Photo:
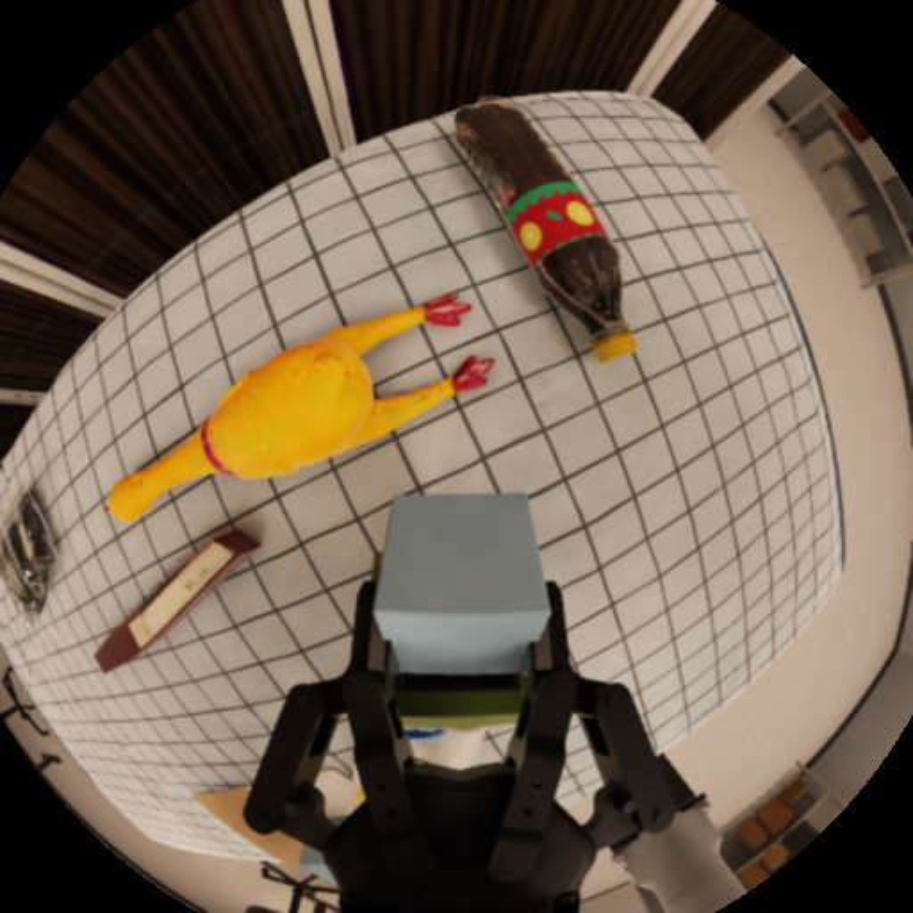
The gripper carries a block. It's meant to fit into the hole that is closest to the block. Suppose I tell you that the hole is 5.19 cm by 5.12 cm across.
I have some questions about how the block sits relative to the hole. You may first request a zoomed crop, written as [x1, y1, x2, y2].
[320, 510, 580, 770]
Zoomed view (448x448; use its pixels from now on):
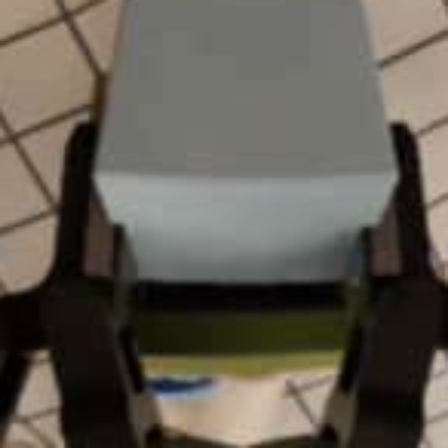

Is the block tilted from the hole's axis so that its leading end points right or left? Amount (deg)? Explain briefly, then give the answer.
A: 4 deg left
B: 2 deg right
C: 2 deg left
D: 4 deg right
Leading end at x=242, y=189
50 mm back along its center line: x=243, y=64
If it were straight, that would be at x=265, y=61
The difference has a component of 21.2 px left
At about 5.5 px/mm, that's 21.2 / 5.5 = 3.9 mm
Its back end leans asin(3.9 / 50) = 4° that way, so its leading end points right
Answer: D

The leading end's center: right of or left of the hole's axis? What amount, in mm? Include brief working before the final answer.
Leading end at x=242, y=189, hole at x=236, y=220
Gap along the axis ≈ 24.9 mm
Pushed straight in, it lands at x=234, y=230
Its miss has a component of 0.7 px left
Scale that way ≈ 3.63 px/mm
Offset = 0.7 / 3.63 = 0.2 mm
Answer: left, 0.2 mm

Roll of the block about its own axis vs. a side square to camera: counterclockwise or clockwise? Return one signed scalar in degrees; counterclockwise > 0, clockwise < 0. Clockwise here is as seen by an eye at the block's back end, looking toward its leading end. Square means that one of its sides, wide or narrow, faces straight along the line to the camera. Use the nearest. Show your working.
Across its leading end, its midline runs from x=140, y=188 to x=343, y=186
Square to the camera, that would run from x=140, y=186 to x=343, y=188
So it's rolled about 1° counterclockwise
Answer: +1

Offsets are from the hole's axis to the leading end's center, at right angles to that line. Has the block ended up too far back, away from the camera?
No
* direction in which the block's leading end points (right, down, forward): [0.00, 0.80, 0.60]
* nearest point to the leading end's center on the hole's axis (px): x=245, y=178
